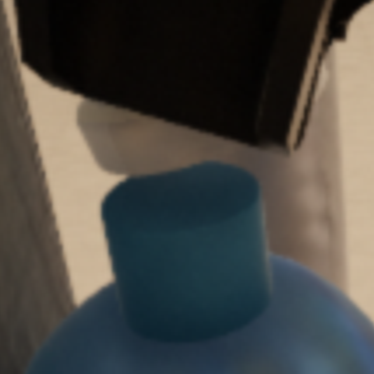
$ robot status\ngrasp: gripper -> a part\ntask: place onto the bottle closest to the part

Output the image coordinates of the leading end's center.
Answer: (214, 118)
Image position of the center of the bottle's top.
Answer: (181, 192)
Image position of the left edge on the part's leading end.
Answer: (98, 162)
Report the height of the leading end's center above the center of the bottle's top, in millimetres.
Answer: 3.7 mm
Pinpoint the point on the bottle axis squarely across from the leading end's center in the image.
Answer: (175, 158)
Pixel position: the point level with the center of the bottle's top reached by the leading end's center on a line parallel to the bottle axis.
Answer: (218, 149)
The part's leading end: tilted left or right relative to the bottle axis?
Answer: Right
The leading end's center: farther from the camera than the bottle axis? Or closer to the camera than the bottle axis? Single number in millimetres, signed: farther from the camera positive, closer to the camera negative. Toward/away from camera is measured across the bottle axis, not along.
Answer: 9.0
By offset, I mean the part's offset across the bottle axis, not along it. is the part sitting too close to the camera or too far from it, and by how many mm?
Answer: too far from the camera, 9.0 mm
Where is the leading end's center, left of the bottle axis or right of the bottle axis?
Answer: Right
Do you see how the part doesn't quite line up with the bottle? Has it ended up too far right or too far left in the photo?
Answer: It's ended up too far right.
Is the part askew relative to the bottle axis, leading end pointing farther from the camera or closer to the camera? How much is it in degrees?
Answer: Closer, 5 deg
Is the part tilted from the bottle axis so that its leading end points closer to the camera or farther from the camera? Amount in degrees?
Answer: Closer, 5 deg
